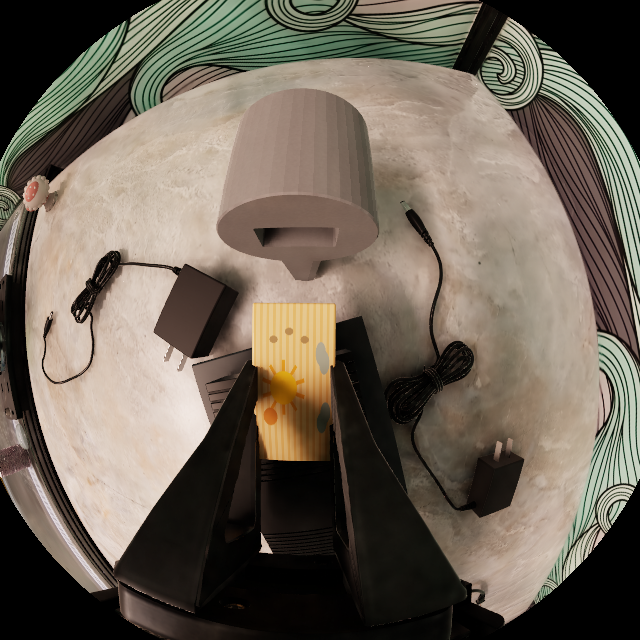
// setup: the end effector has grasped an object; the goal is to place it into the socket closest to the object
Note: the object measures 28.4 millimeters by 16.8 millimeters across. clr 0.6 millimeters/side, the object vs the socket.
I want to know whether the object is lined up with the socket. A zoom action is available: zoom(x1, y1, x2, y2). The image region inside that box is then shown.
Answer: zoom(120, 220, 430, 530)
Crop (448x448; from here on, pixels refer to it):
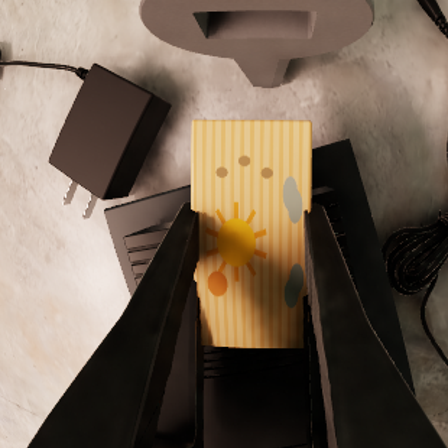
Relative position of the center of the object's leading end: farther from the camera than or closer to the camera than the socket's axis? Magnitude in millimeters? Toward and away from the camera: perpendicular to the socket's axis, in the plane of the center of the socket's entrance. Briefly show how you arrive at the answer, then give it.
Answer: Leading end at (253, 122), socket at (256, 25)
Gap along the axis ≈ 24.5 mm
Pushed straight in, it lands at (255, 32)
Its miss has a component of 6.7 px farther from the camera
Scale that way ≈ 1.46 px/mm
Offset = 6.7 / 1.46 = 4.6 mm
Final answer: Farther, 4.6 mm
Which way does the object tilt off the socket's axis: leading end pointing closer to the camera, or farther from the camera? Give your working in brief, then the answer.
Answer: If it were straight, the object would be seen about 82° from end-on
It's seen about 85° from end-on
Its rear end leans 85 - 82 = 3° farther from the camera, so its leading end points closer to the camera
Final answer: Closer
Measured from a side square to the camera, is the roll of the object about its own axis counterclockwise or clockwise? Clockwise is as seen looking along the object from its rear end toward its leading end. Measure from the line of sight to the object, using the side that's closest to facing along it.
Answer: Counterclockwise
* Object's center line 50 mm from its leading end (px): (253, 308)
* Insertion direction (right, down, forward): [0.00, -1.00, 0.07]
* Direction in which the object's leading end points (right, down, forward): [0.01, -1.00, 0.02]
